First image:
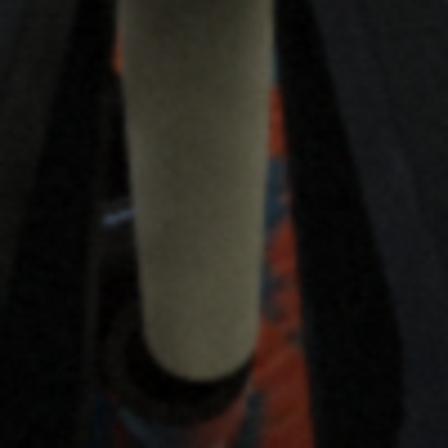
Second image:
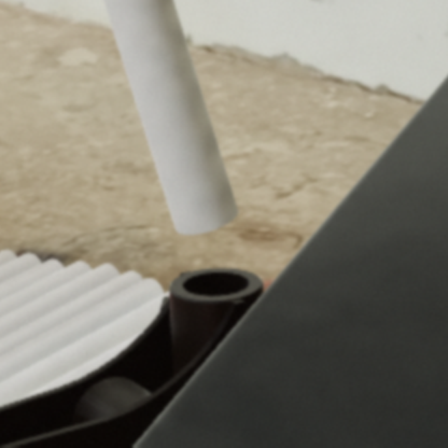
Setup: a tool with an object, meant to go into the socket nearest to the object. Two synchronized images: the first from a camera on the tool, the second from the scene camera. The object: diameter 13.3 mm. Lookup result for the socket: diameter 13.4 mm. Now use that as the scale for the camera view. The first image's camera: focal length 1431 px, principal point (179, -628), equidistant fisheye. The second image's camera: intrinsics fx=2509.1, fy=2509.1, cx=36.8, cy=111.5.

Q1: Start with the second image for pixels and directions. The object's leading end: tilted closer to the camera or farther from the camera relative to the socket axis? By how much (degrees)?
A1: farther, 2°
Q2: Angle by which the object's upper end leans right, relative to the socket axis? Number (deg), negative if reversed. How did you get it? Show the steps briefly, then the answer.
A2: Leading end at (206, 219)
30 mm back along its center line: (165, 86)
If it were straight, that would be at (197, 79)
The difference has a component of 32.7 px left
At about 5.0 px/mm, that's 32.7 / 5.0 = 6.5 mm
Its upper end leans asin(6.5 / 30) = 13° that way, so its leading end points right
=> -13
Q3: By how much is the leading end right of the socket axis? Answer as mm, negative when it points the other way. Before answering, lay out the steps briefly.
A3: Leading end at (206, 219), socket at (216, 284)
Gap along the axis ≈ 13.0 mm
Pushed straight in, it lands at (210, 279)
Its miss has a component of 5.1 px left
Scale that way ≈ 4.89 px/mm
Offset = 5.1 / 4.89 = 1.0 mm
=> -1.0
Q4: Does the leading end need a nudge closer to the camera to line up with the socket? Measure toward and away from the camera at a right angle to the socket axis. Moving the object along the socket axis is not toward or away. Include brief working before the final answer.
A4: Leading end at (206, 219), socket at (216, 284)
Gap along the axis ≈ 13.0 mm
Pushed straight in, it lands at (210, 279)
Its miss has a component of 5.4 px farther from the camera
Scale that way ≈ 1.77 px/mm
Offset = 5.4 / 1.77 = 3.1 mm
=> yes
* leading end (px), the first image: (201, 332)
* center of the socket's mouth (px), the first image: (177, 356)
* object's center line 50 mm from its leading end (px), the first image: (197, 118)
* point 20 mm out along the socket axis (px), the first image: (173, 325)
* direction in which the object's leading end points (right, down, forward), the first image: [0.02, 0.89, 0.45]
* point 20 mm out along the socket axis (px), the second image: (210, 192)
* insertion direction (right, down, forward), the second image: [0.08, 0.95, 0.29]
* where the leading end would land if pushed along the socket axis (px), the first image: (202, 351)
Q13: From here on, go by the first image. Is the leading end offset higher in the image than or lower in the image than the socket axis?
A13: higher
